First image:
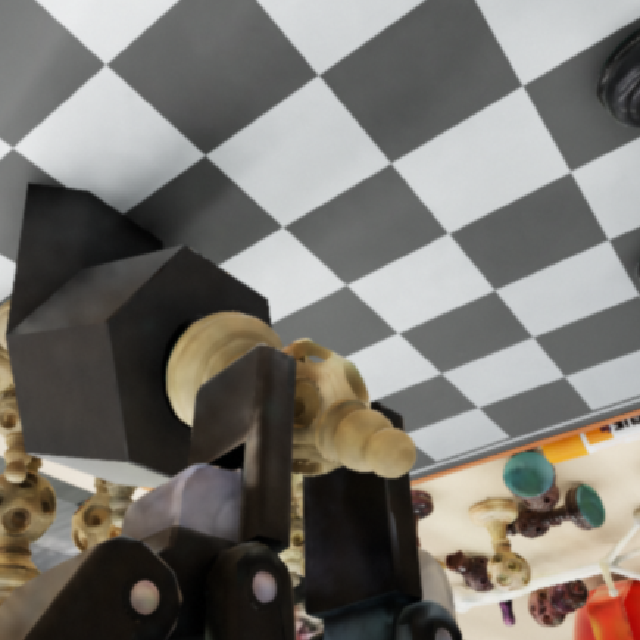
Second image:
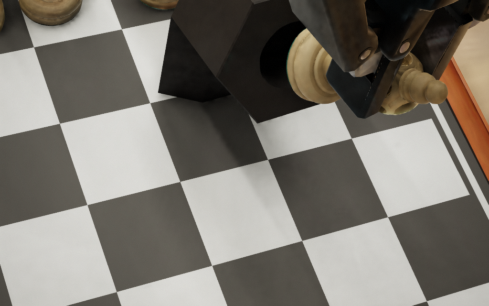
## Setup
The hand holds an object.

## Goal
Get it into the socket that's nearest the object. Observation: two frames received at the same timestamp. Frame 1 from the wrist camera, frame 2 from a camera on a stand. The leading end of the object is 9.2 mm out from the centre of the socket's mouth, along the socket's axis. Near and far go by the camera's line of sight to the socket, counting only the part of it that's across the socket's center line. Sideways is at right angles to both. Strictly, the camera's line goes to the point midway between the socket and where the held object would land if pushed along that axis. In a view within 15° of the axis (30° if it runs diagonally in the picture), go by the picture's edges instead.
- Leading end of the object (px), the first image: (220, 371)
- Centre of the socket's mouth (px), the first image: (204, 373)
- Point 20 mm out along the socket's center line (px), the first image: (265, 369)
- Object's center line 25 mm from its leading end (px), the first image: (270, 393)
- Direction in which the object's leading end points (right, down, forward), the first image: [-0.38, -0.22, 0.90]
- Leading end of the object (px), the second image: (314, 62)
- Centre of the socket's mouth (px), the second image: (294, 54)
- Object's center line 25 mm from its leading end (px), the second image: (359, 73)
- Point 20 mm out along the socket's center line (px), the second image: (319, 84)
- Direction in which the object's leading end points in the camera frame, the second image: [-0.58, -0.22, 0.79]
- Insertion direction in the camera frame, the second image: [-0.41, -0.58, 0.71]
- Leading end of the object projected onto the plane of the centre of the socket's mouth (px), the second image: (303, 49)
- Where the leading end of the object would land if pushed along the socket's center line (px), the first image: (193, 372)
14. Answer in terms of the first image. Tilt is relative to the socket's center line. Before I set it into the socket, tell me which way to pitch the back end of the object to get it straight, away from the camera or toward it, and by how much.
Away from the camera by 21°
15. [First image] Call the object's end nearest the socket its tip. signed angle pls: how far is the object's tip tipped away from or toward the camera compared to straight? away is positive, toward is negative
+21°
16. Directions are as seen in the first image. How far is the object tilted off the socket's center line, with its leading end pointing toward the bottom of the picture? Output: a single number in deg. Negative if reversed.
-12
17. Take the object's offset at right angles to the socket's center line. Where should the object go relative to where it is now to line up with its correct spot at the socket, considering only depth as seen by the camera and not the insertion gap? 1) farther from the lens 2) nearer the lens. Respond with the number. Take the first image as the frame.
1
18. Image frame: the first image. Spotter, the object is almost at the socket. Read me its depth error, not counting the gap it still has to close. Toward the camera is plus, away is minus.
+4 mm
